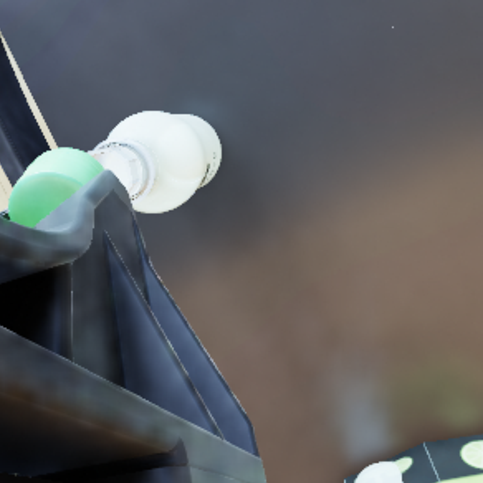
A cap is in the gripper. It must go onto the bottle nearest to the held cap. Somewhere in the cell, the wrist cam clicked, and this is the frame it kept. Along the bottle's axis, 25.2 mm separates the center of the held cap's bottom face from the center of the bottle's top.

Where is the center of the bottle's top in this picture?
[104, 177]
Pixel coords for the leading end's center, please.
[69, 189]
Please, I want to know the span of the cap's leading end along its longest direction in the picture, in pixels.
89
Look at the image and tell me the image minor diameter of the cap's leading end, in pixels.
77
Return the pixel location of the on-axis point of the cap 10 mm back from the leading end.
[59, 204]
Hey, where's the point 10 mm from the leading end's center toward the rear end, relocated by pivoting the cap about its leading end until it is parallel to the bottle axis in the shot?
[54, 193]
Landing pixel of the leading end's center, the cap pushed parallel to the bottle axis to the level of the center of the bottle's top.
[98, 179]
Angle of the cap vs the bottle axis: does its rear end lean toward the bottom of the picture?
Yes
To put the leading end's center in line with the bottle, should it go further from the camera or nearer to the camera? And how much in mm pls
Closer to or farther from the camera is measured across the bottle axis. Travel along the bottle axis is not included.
2.2 mm nearer
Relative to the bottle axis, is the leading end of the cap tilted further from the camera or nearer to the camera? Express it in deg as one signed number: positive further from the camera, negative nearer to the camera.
2
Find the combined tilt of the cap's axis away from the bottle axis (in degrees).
18
